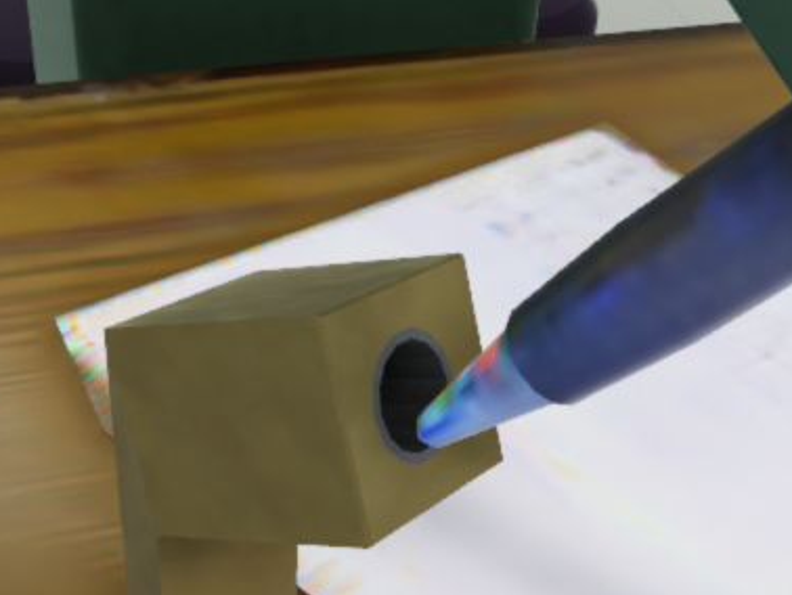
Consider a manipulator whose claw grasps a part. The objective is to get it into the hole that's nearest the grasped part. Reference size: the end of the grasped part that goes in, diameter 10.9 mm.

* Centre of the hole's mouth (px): [414, 396]
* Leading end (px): [421, 437]
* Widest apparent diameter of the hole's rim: 115 px
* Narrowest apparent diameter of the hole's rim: 68 px
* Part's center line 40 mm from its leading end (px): [730, 233]
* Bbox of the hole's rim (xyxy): [380, 338, 447, 453]
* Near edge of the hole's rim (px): [379, 395]
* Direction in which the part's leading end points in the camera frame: [-0.61, 0.42, 0.67]
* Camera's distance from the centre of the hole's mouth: 14.7 cm
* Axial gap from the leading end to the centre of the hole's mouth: 1.4 mm
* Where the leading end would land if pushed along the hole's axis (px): [409, 437]

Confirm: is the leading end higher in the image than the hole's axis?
No

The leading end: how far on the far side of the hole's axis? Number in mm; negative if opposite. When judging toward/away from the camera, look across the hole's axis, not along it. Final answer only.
-0.9

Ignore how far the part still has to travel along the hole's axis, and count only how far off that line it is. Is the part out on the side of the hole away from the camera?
No

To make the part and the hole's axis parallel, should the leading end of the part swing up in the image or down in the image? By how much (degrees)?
Up, 24.7°

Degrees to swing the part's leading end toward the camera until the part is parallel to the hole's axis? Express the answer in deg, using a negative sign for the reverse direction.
9.7

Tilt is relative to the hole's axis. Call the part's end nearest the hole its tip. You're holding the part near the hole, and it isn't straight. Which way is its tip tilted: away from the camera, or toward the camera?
away
